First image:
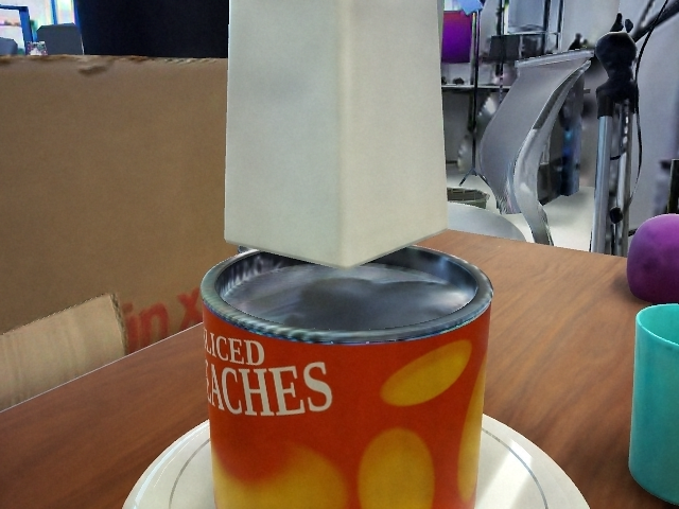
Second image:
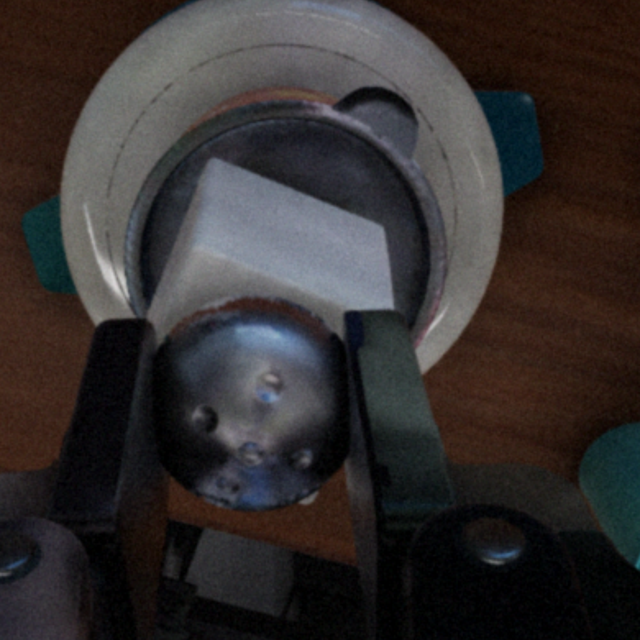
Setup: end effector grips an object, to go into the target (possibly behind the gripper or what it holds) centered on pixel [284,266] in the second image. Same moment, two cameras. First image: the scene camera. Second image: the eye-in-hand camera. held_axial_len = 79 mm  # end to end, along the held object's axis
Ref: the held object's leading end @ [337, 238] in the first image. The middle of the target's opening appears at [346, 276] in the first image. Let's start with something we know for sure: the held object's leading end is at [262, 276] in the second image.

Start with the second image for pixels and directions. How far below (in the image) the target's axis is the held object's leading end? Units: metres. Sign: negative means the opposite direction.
-0.0006
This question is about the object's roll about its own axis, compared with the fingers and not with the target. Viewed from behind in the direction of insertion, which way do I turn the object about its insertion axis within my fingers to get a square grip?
Anticlockwise
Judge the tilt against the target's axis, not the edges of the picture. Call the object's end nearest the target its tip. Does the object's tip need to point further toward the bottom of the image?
No
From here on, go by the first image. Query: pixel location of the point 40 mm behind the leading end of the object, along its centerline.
[330, 42]
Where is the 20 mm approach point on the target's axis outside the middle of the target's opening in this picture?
[347, 189]
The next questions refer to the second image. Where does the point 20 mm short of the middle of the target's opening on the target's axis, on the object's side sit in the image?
[285, 293]
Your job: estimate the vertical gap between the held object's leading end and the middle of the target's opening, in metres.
0.0102 m
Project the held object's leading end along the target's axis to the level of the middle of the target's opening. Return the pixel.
[262, 263]
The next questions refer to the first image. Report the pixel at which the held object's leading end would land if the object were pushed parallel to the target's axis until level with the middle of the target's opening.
[337, 282]
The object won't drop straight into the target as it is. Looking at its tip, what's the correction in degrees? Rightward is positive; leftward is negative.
-2°
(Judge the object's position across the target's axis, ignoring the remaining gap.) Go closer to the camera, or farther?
Farther.
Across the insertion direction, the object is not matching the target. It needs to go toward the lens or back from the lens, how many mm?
Back from the lens, 3.8 mm.
